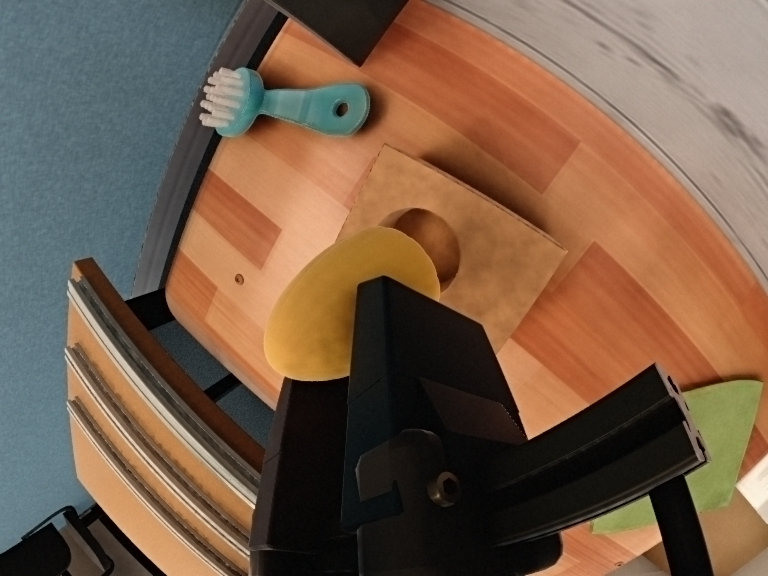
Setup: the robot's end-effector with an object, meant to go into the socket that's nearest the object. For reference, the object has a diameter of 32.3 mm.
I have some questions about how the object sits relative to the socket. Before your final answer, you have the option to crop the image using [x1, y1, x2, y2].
[230, 140, 490, 400]
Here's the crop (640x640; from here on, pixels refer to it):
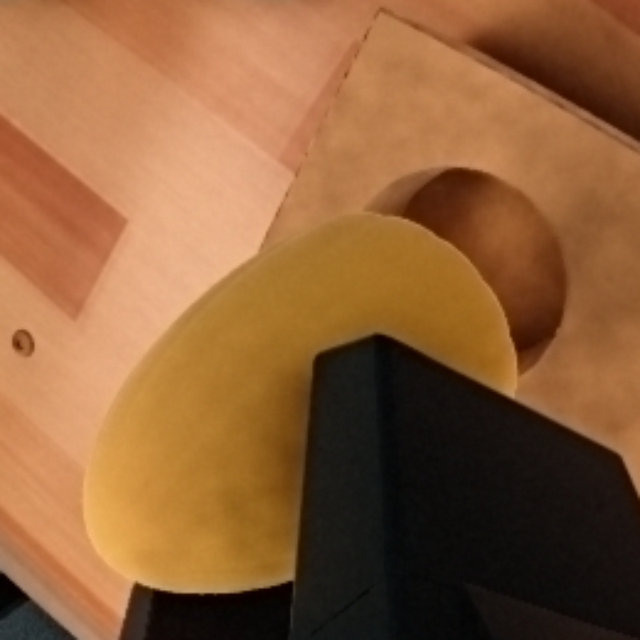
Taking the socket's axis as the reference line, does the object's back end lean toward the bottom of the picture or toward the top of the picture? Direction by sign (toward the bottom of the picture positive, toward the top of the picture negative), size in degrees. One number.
+6
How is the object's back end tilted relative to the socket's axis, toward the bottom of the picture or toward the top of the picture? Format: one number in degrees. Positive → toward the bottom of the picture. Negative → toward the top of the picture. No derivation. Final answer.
+6
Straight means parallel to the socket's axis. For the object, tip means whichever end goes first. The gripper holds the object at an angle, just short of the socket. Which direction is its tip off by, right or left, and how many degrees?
Right, 10 degrees
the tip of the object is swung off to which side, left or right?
right
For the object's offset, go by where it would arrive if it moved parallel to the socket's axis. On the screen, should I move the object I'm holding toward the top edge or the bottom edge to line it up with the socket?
top
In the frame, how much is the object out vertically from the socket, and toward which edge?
3.2 mm, toward the bottom edge
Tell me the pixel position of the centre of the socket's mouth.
(450, 283)
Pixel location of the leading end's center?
(379, 357)
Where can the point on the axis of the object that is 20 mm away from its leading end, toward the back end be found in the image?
(276, 426)
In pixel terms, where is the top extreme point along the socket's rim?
(451, 166)
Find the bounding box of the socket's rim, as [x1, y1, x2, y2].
[341, 166, 566, 395]
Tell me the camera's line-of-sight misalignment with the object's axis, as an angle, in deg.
35
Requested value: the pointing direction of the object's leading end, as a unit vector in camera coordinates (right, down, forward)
[0.47, -0.32, 0.82]
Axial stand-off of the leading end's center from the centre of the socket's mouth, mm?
32.3 mm
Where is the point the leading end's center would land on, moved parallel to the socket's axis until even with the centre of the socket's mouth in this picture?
(449, 305)
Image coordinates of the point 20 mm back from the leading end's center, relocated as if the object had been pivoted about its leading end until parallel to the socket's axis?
(310, 409)
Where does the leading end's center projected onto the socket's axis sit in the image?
(380, 329)
